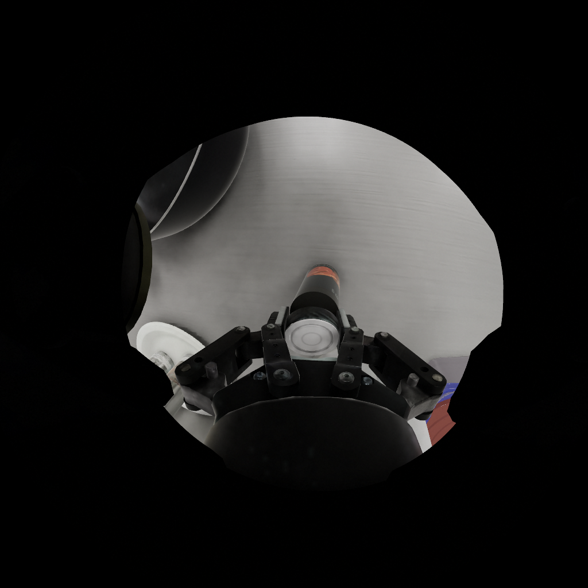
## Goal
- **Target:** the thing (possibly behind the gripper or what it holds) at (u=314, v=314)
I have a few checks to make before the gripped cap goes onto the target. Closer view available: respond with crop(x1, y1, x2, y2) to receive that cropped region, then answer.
crop(250, 280, 350, 380)
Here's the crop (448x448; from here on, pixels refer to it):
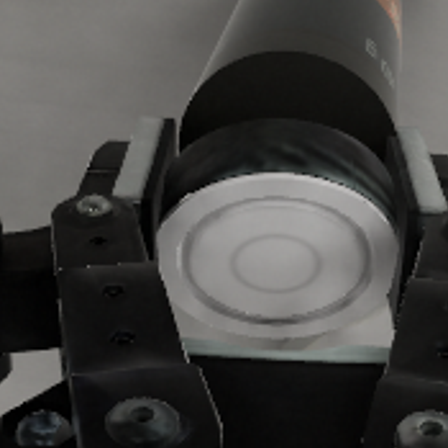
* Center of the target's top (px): (287, 155)
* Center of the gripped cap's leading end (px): (277, 207)
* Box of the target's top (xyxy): [177, 49, 399, 250]
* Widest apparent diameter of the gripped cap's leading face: 236 px
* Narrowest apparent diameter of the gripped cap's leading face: 163 px
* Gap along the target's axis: 12.2 mm
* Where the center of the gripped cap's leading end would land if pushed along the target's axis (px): (285, 173)
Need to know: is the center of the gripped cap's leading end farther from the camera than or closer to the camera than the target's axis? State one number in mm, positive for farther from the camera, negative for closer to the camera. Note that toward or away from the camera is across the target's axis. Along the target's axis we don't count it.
+3.6
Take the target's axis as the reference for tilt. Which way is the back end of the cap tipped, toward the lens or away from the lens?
Away from the lens
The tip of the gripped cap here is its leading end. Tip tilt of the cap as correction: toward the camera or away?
As correction, the tip should be tilted 14.8° away from the camera.
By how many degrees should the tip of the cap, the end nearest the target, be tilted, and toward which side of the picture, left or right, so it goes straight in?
9.2° to the right
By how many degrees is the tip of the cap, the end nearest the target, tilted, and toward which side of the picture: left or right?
9.2° to the left
